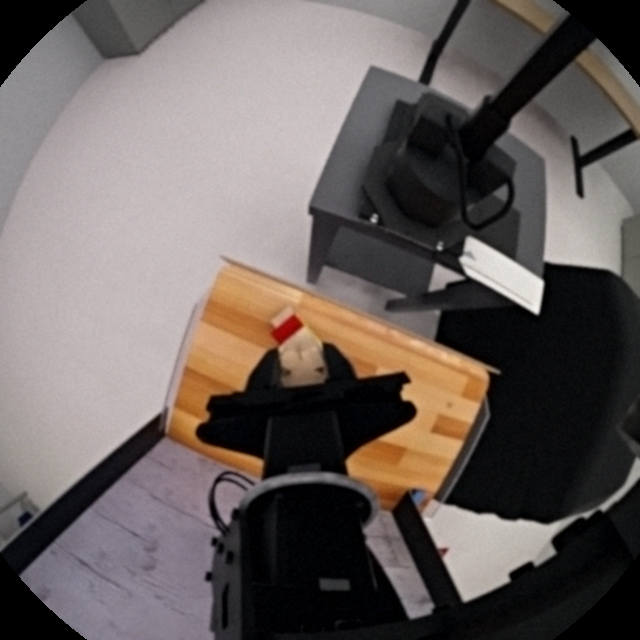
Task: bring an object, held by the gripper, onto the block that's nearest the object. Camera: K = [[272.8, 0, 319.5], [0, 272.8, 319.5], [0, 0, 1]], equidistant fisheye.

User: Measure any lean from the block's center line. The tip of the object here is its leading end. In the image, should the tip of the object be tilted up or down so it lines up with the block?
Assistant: down
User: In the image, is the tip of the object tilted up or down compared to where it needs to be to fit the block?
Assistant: up
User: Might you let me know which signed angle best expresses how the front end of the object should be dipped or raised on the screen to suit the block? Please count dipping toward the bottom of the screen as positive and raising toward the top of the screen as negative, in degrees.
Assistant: +10°
